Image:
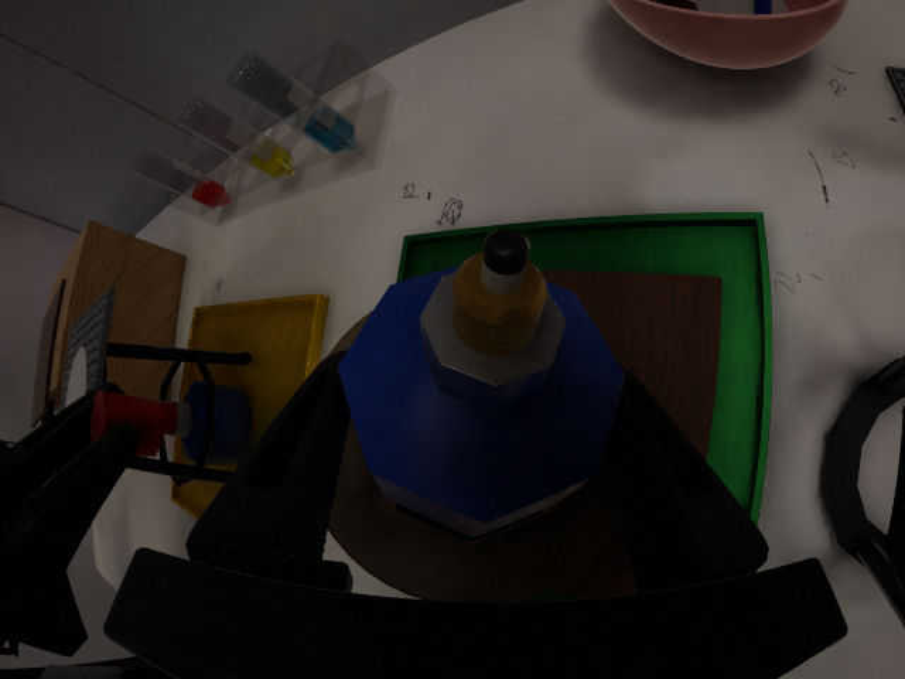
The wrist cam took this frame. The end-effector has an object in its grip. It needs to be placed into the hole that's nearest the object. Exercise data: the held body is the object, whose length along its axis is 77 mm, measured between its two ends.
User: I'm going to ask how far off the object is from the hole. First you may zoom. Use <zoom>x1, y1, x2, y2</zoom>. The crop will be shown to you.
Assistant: <zoom>340, 200, 780, 640</zoom>
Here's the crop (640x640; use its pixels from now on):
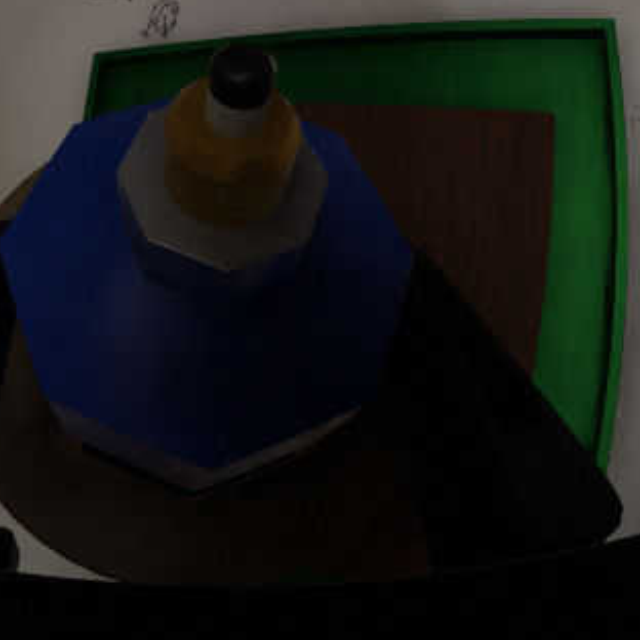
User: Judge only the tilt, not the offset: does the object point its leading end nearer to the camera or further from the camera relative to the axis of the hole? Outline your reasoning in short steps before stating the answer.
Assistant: If it were straight, the object would be seen about 16° from end-on
It's seen about 21° from end-on
Its tail end leans 21 - 16 = 5° further from the camera, so its leading end points nearer to the camera
Answer: Nearer
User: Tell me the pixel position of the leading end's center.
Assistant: [196, 324]
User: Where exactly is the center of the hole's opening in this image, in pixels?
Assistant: [195, 331]
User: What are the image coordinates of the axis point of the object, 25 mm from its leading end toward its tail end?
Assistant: [206, 273]
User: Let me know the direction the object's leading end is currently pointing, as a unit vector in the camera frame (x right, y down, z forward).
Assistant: [-0.02, 0.51, 0.86]
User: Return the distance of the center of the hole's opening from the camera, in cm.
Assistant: 13.6 cm
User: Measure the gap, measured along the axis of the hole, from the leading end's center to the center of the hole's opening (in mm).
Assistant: 3.7
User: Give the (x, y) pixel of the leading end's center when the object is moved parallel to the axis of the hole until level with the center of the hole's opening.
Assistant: [196, 328]
